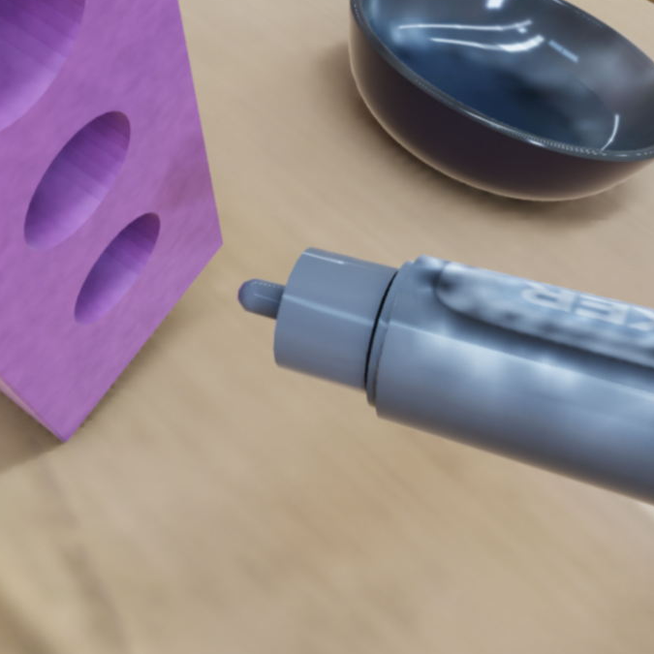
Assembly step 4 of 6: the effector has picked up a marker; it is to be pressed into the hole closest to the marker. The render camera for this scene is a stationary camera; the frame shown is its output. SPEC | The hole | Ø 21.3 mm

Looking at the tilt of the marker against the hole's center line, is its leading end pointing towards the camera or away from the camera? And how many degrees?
Away, 6°
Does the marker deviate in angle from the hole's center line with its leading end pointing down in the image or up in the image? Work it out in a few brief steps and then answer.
Leading end at [239, 291]
30 mm back along its center line: [499, 363]
If it were straight, that would be at [463, 445]
The difference has a component of 87.3 px up in the image
At about 9.23 px/mm, that's 87.3 / 9.23 = 9.5 mm
Its rear end leans asin(9.5 / 30) = 18° that way, so its leading end points down in the image
Answer: Down
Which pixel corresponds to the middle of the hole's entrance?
[78, 182]
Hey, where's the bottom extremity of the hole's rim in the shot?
[32, 249]
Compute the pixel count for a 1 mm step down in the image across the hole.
7.7
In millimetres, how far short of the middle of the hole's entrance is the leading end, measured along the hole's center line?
25.4 mm
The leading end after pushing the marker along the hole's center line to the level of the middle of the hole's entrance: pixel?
[78, 181]
